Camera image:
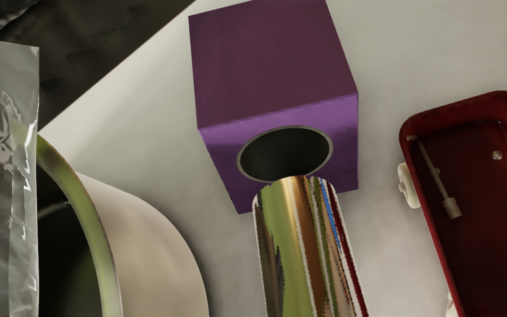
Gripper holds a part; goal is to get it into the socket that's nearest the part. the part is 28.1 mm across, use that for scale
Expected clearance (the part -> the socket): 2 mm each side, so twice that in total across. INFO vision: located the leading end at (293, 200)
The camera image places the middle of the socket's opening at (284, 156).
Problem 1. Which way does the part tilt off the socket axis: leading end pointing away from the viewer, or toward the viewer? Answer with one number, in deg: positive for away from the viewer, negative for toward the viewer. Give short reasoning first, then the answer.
Leading end at (293, 200)
30 mm back along its center line: (311, 284)
If it were straight, that would be at (312, 288)
The difference has a component of 3.2 px toward the viewer
At about 1.11 px/mm, that's 3.2 / 1.11 = 2.9 mm
Its back end leans asin(2.9 / 30) = 6° that way, so its leading end points away from the viewer
Final answer: 6
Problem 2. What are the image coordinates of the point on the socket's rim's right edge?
(329, 147)
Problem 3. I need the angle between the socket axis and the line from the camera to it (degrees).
56
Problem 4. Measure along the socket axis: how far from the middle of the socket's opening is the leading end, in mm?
17.9 mm
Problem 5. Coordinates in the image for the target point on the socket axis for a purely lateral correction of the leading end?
(294, 200)
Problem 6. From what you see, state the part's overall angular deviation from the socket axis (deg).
5
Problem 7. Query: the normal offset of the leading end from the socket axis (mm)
0.4
